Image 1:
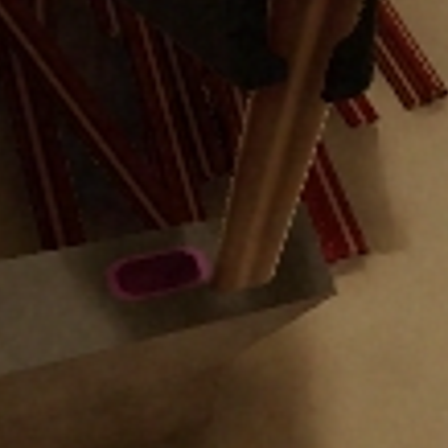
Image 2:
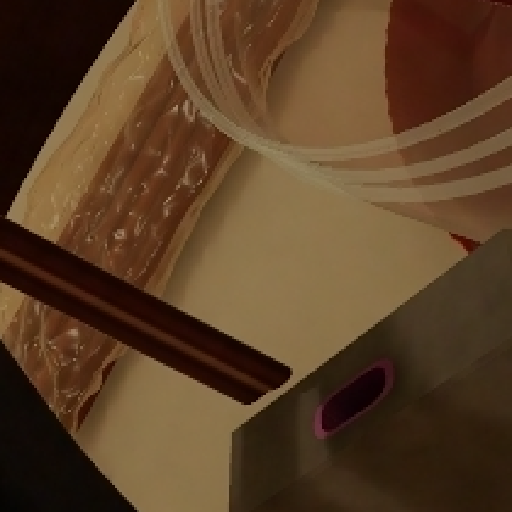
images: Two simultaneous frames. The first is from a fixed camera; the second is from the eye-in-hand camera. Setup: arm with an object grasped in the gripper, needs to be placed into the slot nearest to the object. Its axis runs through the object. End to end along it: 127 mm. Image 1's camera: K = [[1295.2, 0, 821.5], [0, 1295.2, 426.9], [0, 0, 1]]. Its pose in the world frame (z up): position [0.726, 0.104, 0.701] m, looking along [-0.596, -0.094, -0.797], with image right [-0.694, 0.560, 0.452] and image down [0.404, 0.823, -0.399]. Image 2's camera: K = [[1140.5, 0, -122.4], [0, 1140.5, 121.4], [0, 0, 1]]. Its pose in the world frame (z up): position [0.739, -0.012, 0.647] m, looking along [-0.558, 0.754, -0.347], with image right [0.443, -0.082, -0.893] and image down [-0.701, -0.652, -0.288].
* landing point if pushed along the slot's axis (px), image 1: [232, 288]
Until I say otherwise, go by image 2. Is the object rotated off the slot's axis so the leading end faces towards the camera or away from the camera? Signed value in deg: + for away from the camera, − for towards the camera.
11
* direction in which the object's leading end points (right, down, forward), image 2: [0.85, 0.45, 0.27]
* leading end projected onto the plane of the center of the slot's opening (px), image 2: [301, 405]
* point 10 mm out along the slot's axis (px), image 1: [180, 251]
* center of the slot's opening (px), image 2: [352, 399]
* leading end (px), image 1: [241, 281]
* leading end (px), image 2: [266, 386]
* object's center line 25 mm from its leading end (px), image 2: [38, 268]
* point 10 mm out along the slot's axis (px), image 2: [251, 343]
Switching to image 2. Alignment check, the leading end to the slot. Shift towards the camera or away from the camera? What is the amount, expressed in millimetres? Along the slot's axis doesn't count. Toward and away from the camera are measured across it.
towards, 6.6 mm
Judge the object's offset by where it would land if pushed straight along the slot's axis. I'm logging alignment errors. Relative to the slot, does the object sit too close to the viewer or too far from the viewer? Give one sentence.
It sits too far from the viewer.
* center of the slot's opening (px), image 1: [158, 273]
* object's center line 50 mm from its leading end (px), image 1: [303, 51]
